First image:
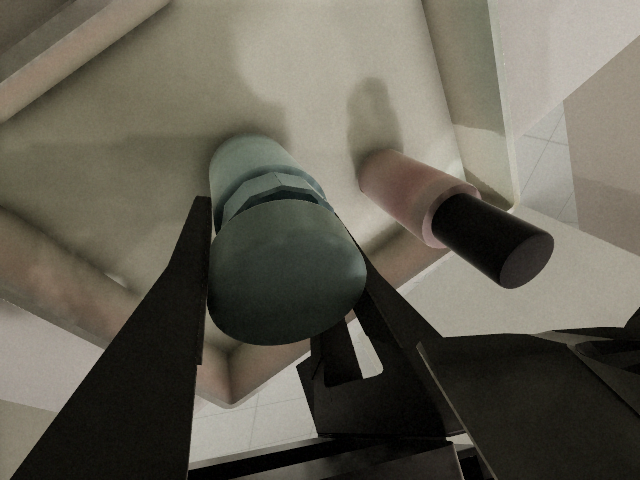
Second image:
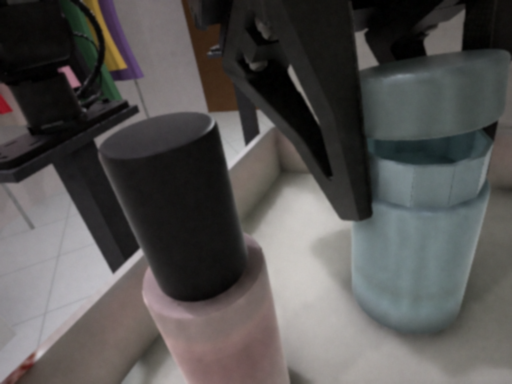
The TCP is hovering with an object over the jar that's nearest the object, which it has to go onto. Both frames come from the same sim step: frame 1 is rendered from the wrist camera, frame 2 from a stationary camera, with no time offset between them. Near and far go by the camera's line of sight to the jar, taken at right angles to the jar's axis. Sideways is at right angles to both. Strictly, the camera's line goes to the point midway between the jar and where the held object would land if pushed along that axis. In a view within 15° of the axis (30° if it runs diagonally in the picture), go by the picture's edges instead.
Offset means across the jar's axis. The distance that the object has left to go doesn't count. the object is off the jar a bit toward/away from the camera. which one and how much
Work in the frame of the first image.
away, 2 mm
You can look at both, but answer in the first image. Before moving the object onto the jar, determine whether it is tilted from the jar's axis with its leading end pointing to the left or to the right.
right
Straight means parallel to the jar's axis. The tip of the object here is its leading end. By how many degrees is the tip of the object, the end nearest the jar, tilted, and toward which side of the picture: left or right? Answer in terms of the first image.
5° to the right
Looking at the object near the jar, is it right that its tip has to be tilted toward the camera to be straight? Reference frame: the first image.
No
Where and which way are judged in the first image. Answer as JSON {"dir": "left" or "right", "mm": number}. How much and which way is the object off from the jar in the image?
{"dir": "left", "mm": 3}
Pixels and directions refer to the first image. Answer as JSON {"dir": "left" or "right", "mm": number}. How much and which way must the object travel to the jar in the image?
{"dir": "right", "mm": 3}
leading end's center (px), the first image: [281, 258]
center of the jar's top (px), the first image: [284, 241]
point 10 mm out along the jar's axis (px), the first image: [293, 258]
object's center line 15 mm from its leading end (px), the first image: [292, 296]
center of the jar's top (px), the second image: [420, 139]
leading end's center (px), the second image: [417, 119]
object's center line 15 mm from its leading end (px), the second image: [417, 67]
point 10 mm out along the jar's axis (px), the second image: [423, 106]
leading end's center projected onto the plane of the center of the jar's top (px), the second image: [415, 134]
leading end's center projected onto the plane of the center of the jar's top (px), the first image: [278, 250]
